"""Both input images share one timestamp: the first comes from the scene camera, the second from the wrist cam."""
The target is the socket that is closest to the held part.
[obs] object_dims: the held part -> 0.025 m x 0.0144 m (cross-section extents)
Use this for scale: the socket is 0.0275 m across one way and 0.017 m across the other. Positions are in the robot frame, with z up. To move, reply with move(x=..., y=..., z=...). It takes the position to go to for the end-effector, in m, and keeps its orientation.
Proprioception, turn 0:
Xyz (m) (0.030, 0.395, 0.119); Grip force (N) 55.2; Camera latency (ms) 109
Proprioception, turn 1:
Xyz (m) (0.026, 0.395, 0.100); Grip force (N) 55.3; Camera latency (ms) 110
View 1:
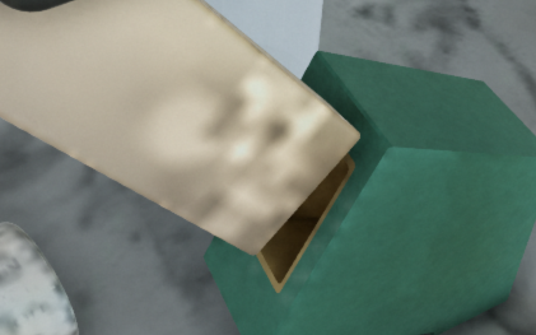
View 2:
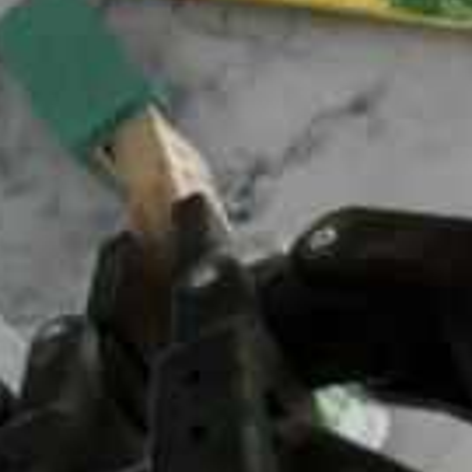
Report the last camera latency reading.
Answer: 110 ms
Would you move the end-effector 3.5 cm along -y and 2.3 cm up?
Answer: move(x=0.026, y=0.360, z=0.123)
